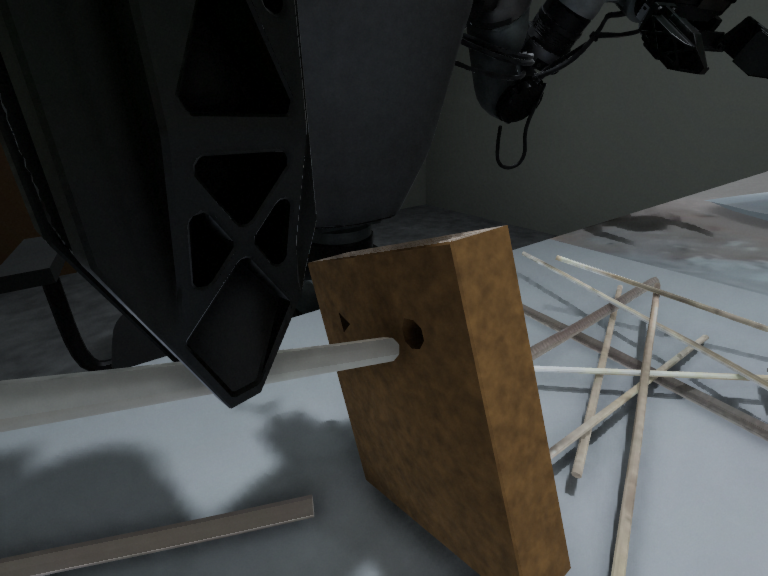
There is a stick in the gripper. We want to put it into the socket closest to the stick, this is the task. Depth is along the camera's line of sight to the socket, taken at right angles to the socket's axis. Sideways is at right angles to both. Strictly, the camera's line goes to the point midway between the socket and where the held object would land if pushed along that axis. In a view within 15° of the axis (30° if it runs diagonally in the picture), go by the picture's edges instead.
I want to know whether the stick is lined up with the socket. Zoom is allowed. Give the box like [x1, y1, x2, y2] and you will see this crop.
[300, 270, 470, 440]
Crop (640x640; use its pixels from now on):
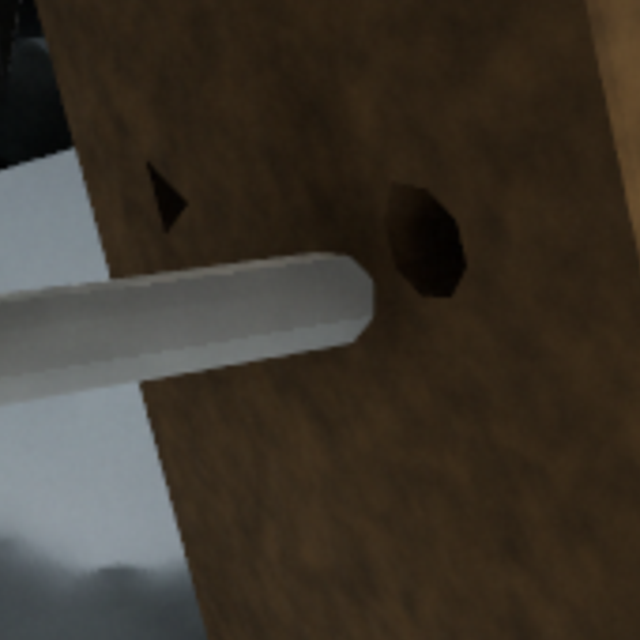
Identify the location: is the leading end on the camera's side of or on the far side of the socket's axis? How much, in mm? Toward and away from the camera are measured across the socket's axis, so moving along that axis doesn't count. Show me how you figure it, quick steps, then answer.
Leading end at [336, 299], socket at [423, 242]
Gap along the axis ≈ 1.9 mm
Pushed straight in, it lands at [357, 289]
Its miss has a component of 78.8 px away from the camera
Scale that way ≈ 7.74 px/mm
Offset = 78.8 / 7.74 = 10.2 mm
Final answer: far side, 10.2 mm
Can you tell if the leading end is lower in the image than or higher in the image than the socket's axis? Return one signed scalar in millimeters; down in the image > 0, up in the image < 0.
1.1
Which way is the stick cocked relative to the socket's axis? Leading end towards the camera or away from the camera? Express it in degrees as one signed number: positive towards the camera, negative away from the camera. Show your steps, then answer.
If it were straight, the stick would be seen about 61° from end-on
It's seen about 39° from end-on
Its rear end leans 61 - 39 = 22° towards the camera, so its leading end points away from the camera
Final answer: -22
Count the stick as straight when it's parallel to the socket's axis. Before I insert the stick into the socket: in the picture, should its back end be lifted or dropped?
Dropped
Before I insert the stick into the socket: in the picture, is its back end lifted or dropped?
Lifted
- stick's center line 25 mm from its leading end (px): [59, 337]
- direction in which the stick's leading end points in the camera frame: [0.63, 0.04, 0.77]
